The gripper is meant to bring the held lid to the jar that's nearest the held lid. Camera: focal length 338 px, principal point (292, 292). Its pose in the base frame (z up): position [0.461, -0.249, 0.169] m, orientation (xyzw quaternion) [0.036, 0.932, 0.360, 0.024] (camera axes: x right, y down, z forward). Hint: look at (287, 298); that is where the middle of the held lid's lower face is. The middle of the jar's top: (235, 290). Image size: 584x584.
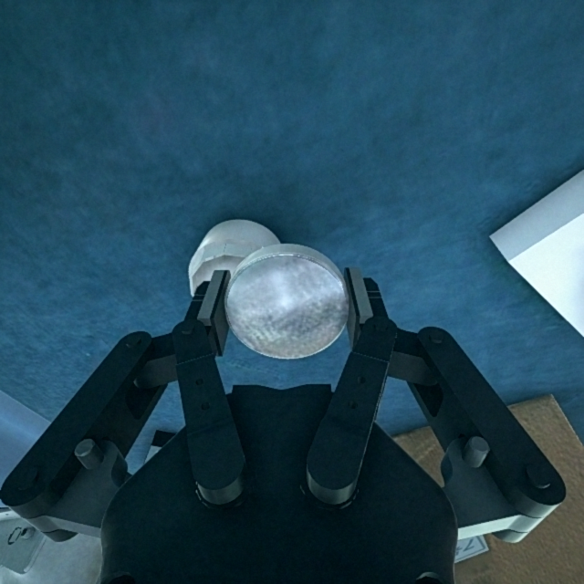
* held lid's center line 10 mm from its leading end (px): (286, 309)
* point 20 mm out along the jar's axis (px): (229, 317)
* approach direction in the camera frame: [0.02, -0.67, 0.74]
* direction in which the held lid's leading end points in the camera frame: [0.02, -0.50, 0.87]
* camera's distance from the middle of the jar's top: 18.5 cm
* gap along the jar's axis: 18.0 mm
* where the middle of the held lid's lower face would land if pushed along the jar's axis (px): (288, 274)
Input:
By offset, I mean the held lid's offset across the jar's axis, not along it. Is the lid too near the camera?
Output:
Yes
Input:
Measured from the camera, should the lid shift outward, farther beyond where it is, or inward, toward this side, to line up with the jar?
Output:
Outward
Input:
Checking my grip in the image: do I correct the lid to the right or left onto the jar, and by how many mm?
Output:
Left, 26.4 mm
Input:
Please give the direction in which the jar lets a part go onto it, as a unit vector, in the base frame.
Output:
[0.00, 0.00, -1.00]
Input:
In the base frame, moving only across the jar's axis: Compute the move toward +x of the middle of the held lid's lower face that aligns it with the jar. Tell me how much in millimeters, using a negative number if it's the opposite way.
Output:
29.5
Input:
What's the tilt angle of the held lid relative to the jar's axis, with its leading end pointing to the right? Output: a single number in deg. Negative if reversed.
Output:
2
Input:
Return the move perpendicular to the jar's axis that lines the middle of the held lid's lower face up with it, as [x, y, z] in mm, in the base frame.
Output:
[29.5, 9.4, 0.0]
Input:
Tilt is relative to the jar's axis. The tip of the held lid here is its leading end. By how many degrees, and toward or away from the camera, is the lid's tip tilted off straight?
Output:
12 degrees, away from the camera.
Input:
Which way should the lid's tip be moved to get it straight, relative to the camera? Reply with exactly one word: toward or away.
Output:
toward
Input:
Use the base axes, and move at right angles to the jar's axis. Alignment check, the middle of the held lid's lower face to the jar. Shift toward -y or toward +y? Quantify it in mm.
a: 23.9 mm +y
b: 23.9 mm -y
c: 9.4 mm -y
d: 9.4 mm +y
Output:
d
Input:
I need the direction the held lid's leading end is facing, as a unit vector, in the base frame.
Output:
[0.02, 0.22, -0.98]
